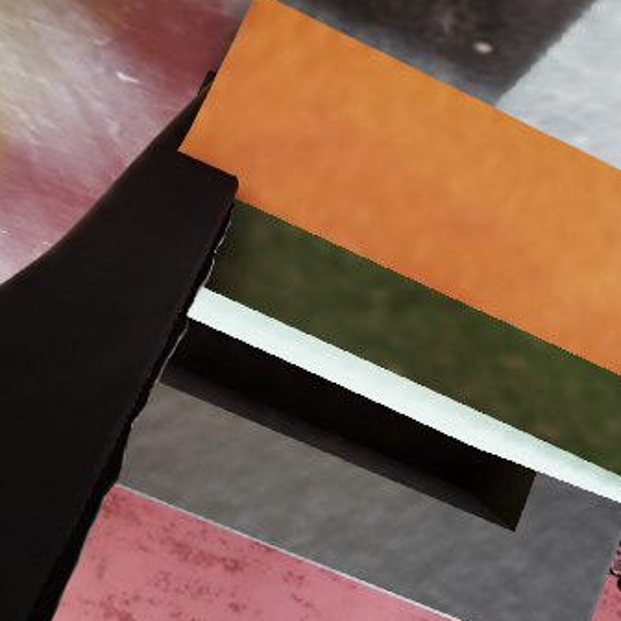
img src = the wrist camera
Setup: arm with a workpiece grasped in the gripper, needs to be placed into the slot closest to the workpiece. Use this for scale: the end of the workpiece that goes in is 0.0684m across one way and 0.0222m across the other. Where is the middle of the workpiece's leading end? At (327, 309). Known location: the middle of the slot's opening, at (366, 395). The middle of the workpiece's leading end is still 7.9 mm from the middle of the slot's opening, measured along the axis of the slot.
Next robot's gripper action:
Tilt the workpiece's tail end 3 deg left and 4 deg toward the bottom of the picture, pivoting on its leading end. Move the workpiece 8.3 mm right and 16.1 mm toward the bottom of the picture. Then guide it straight in.
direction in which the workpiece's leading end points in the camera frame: [-0.23, 0.17, 0.96]
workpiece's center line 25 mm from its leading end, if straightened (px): (349, 321)
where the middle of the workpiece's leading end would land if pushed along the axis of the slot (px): (321, 306)
